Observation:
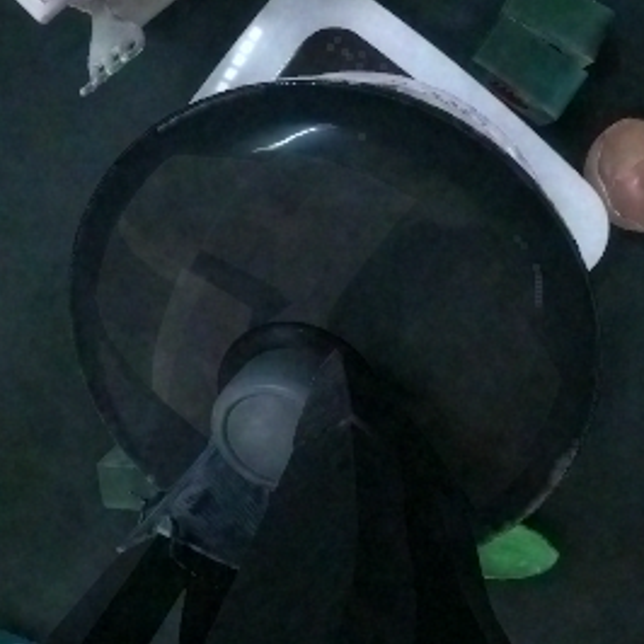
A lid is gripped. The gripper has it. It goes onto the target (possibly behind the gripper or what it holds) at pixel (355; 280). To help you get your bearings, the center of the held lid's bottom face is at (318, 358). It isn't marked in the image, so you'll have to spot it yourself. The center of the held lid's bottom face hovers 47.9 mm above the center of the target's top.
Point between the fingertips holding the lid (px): (286, 403)
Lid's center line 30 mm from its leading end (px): (274, 443)
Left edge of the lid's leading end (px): (85, 333)
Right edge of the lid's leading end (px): (595, 391)
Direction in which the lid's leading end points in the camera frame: [0.29, -0.52, 0.80]
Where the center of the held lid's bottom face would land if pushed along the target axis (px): (344, 310)
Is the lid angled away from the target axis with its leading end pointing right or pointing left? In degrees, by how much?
Right, 6°
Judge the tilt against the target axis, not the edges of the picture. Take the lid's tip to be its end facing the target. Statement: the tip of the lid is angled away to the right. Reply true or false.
true
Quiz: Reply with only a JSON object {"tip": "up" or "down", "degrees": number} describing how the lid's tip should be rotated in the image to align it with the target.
{"tip": "down", "degrees": 14}
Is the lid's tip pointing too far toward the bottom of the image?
No
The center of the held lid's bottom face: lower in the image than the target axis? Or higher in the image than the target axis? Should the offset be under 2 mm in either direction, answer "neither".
Lower
